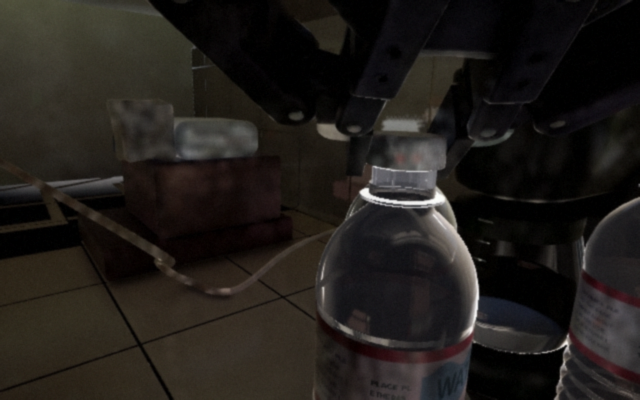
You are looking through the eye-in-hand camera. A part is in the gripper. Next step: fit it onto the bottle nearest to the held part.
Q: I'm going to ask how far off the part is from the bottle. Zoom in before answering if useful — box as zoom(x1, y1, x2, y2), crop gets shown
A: zoom(340, 100, 470, 230)
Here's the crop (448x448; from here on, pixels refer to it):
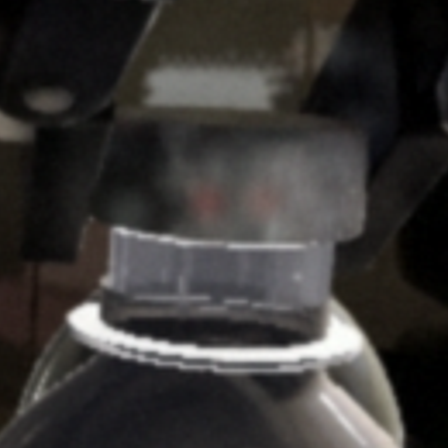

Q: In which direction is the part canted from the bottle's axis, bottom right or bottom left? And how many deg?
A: left, 0.9°

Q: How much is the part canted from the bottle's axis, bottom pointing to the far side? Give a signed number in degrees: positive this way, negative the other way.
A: 0.4

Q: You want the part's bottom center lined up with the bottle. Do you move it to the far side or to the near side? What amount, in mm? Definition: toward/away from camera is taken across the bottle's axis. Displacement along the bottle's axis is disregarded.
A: Unclear from this view: probably between 3.0 mm to the near side and 9.0 mm to the far side. A closer look or another angle would help.

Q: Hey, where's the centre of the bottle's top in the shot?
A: (219, 229)

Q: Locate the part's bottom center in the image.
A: (219, 221)

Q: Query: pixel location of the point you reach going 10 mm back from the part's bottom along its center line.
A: (228, 129)

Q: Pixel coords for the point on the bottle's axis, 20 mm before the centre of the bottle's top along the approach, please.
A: (234, 42)

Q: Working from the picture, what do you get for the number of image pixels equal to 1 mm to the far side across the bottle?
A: 1.3

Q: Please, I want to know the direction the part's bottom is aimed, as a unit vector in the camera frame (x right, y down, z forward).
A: [-0.04, 0.97, 0.25]

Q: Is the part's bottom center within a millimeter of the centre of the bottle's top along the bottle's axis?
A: yes

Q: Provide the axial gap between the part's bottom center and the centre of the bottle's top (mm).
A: 0.9 mm

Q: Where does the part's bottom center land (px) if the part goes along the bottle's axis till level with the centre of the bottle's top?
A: (218, 229)

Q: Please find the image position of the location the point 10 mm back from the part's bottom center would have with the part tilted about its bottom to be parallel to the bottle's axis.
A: (226, 129)
